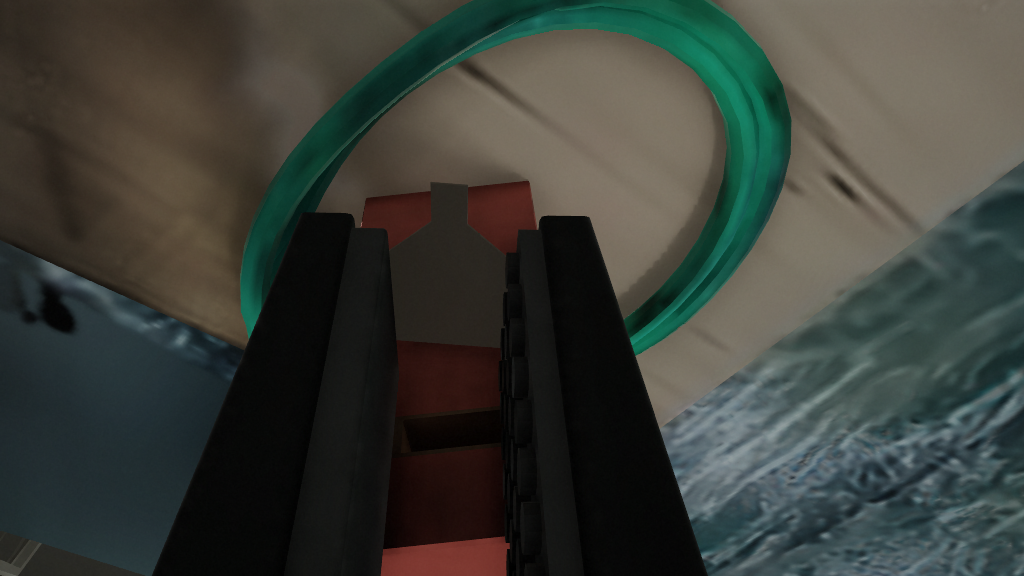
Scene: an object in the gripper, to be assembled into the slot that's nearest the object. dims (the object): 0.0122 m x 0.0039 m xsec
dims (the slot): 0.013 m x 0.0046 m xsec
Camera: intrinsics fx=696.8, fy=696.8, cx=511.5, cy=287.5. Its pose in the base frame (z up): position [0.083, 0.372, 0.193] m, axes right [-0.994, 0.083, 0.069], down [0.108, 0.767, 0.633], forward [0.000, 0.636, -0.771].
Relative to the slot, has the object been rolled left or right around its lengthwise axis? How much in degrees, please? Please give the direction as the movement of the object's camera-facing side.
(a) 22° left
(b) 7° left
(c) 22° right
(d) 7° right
b
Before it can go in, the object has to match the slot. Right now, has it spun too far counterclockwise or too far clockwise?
clockwise
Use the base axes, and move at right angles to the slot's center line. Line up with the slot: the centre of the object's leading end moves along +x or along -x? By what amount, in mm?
0 mm
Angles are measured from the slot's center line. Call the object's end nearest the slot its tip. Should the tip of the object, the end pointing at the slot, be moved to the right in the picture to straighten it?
Yes
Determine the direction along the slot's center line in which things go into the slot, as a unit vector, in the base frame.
[0.00, 1.00, 0.00]
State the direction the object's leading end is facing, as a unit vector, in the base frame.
[0.14, 0.99, -0.02]
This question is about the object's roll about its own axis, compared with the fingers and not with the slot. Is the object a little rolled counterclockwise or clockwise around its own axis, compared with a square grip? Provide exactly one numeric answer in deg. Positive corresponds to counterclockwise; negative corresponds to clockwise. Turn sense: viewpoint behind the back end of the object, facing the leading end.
-6
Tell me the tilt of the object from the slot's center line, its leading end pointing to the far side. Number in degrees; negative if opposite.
2
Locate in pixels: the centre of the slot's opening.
[460, 429]
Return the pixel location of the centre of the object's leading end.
[447, 355]
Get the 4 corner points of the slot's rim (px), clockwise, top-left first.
[403, 419], [516, 407], [519, 440], [400, 453]
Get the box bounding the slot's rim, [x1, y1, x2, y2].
[400, 407, 519, 453]
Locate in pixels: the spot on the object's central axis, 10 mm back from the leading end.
[447, 278]
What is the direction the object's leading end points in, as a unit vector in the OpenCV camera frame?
[-0.05, 0.76, 0.64]
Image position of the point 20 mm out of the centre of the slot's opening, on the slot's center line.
[432, 292]
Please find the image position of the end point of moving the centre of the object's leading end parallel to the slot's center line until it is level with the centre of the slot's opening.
[462, 429]
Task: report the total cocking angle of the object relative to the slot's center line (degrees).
8
